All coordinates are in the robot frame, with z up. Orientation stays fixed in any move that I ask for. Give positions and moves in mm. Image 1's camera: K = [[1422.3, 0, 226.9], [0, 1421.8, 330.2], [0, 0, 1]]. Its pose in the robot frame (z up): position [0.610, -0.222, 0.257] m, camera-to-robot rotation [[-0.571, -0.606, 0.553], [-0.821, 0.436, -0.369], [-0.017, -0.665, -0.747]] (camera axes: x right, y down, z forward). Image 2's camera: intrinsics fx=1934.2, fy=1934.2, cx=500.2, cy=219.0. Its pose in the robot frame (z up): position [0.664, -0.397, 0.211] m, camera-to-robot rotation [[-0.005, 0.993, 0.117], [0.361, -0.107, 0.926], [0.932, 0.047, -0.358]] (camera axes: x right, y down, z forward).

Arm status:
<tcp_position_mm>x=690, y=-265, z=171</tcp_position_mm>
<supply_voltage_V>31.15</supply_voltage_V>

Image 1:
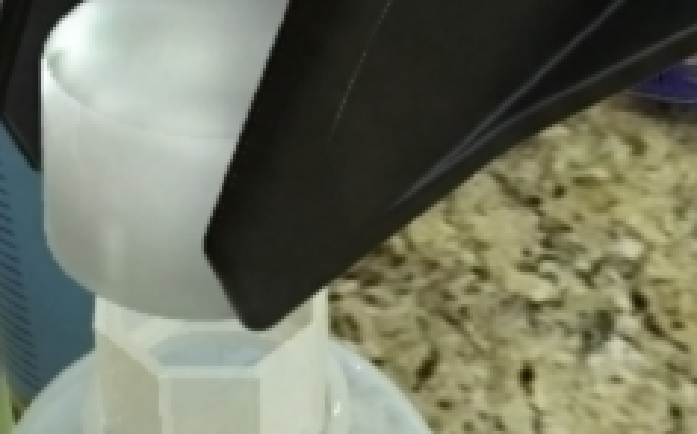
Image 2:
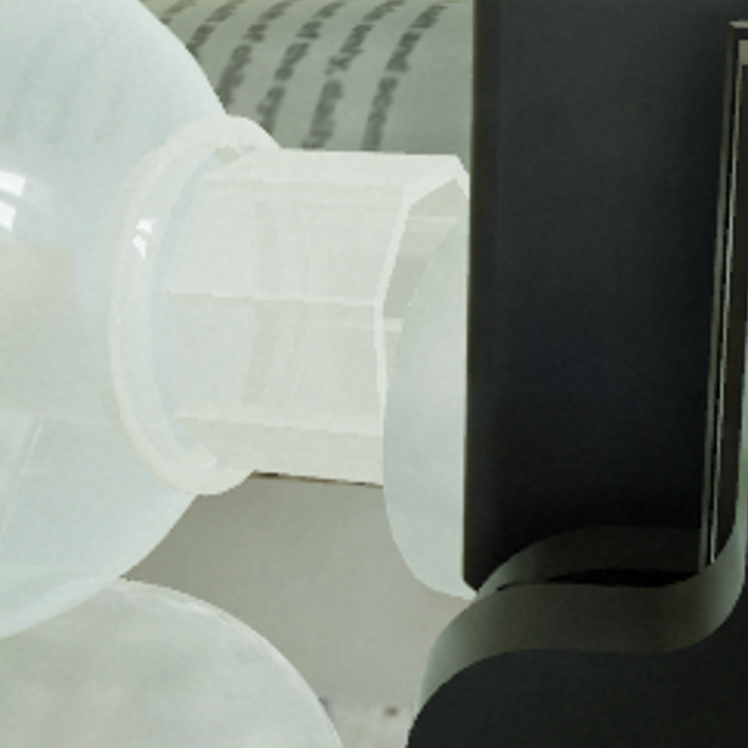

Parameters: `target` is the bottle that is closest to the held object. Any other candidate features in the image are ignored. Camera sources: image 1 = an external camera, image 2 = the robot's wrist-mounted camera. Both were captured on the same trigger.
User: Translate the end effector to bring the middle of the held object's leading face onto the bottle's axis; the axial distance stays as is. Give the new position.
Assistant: x=686, y=-264, z=171
